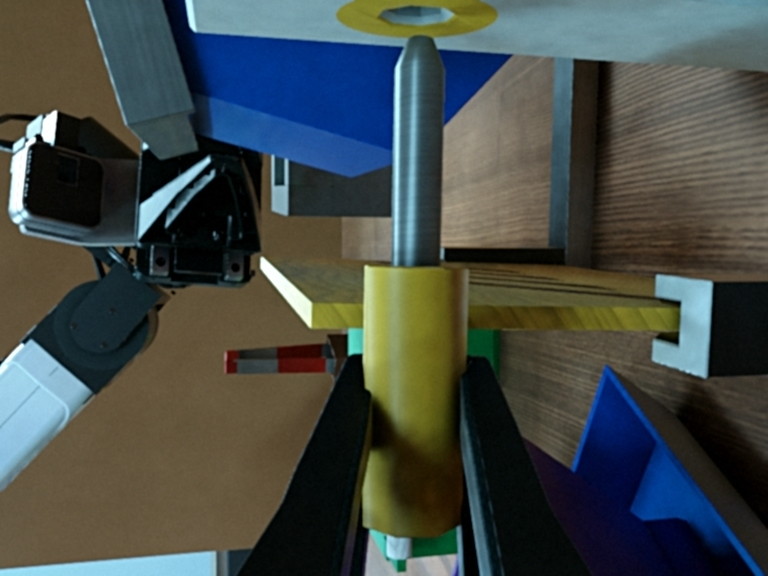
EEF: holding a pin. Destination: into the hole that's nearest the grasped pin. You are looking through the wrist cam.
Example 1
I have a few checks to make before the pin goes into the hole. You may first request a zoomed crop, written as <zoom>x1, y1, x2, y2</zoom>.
<zoom>320, 0, 630, 310</zoom>
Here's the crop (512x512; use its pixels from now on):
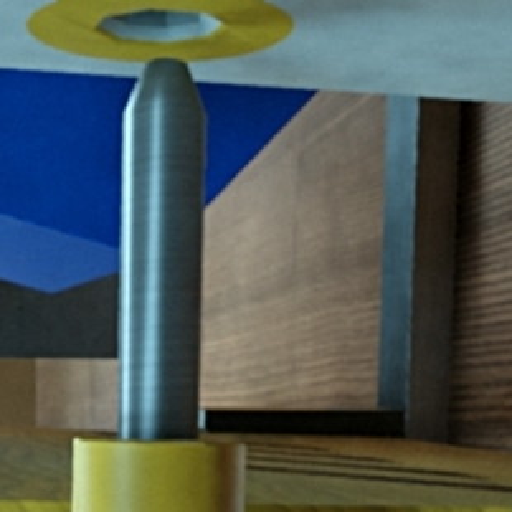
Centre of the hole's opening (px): (159, 29)
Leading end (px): (166, 62)
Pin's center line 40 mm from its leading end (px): (157, 477)
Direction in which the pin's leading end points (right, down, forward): [0.02, -1.00, -0.06]
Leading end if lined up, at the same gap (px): (158, 67)
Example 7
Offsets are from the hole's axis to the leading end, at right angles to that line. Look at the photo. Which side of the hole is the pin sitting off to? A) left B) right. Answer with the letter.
B
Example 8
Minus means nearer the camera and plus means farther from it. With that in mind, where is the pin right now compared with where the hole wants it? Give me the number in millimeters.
-2.0 mm
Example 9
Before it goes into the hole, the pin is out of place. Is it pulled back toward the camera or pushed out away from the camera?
Pulled back
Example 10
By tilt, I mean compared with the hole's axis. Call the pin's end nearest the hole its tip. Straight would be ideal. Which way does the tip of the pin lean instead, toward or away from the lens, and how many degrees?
Away from the lens, 2°
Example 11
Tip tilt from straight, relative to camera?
2° away from the camera.
